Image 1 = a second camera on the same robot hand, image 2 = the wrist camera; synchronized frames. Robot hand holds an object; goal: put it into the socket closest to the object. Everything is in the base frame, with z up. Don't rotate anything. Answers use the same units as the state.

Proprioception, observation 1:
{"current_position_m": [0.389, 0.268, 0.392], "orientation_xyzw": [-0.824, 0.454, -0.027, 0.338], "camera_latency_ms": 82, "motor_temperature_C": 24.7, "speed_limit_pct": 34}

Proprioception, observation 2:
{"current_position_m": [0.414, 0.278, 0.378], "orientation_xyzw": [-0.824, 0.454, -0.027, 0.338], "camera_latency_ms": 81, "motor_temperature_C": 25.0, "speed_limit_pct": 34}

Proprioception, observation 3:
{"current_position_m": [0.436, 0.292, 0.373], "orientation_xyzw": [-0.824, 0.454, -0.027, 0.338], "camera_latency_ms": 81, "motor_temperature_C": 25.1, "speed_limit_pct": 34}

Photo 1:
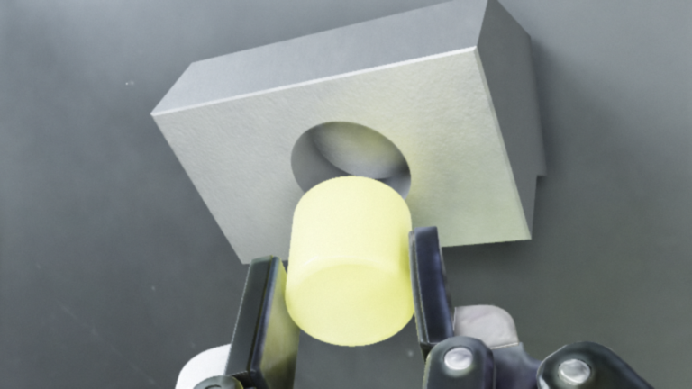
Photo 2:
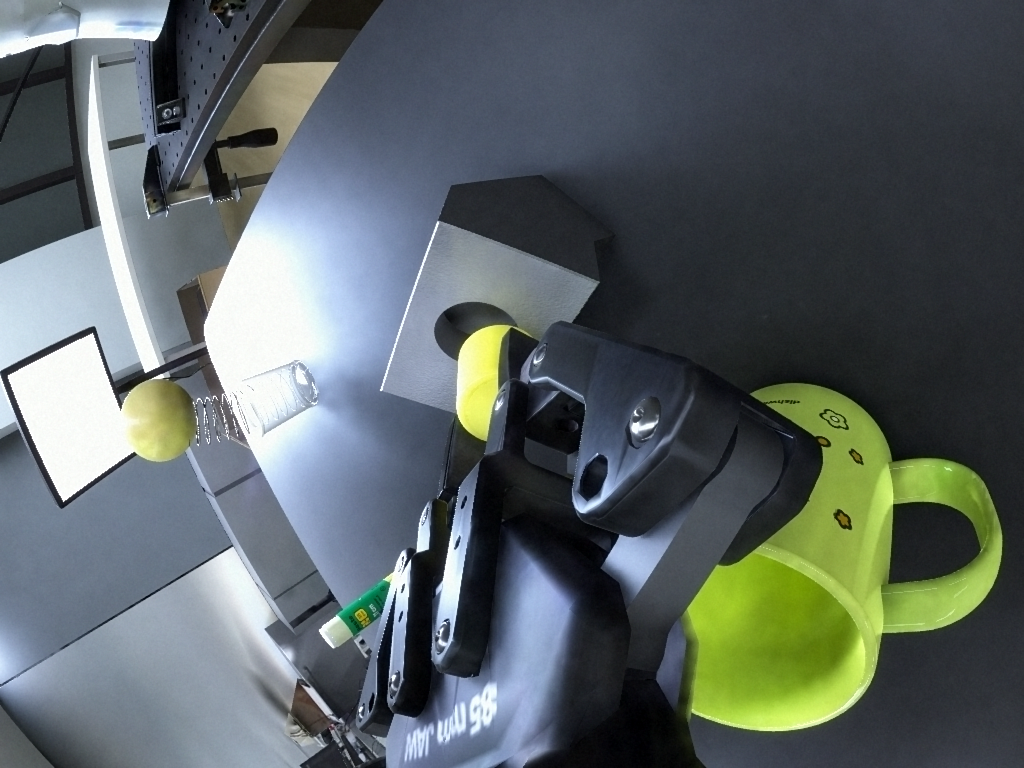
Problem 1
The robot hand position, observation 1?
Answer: [0.389, 0.268, 0.392]
